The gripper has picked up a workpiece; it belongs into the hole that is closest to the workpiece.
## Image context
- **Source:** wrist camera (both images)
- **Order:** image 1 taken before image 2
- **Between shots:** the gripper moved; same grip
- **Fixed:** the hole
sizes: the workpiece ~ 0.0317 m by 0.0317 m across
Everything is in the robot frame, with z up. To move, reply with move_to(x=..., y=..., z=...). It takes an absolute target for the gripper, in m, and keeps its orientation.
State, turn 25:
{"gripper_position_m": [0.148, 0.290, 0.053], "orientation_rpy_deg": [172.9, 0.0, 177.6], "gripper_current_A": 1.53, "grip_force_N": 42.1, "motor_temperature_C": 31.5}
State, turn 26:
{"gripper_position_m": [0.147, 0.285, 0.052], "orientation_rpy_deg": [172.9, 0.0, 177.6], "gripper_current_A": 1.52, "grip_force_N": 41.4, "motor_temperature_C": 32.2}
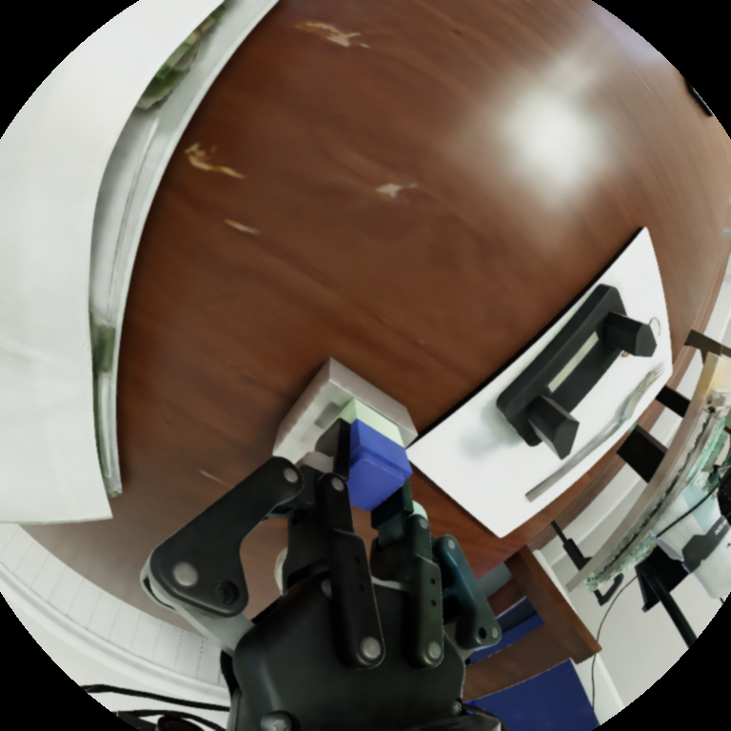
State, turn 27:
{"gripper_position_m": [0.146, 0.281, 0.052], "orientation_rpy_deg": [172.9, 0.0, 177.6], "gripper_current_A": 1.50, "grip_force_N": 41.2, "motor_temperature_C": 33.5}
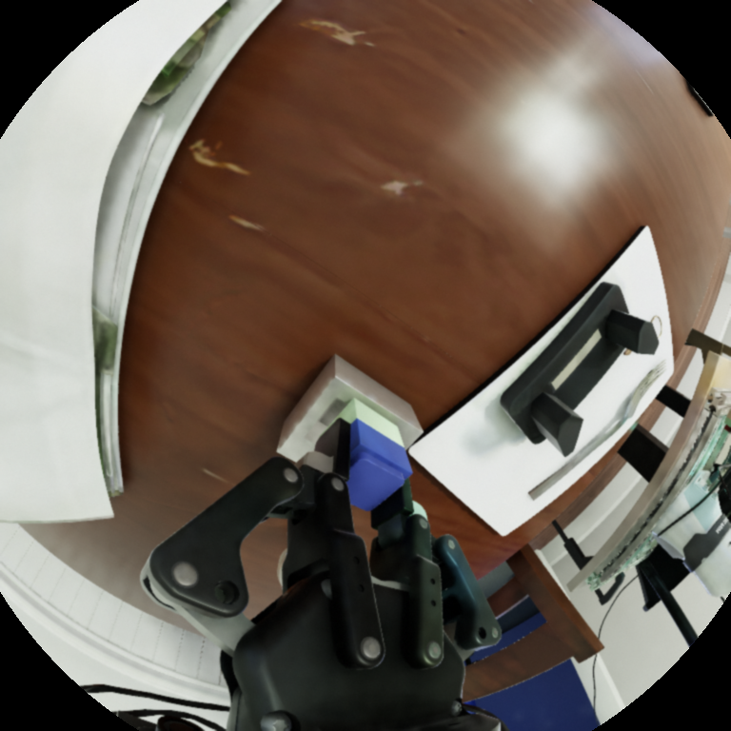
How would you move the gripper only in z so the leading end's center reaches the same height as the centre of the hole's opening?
move_to(x=0.146, y=0.281, z=0.050)

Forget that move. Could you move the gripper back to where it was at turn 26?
move_to(x=0.147, y=0.285, z=0.052)

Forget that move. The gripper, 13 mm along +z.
move_to(x=0.146, y=0.281, z=0.065)
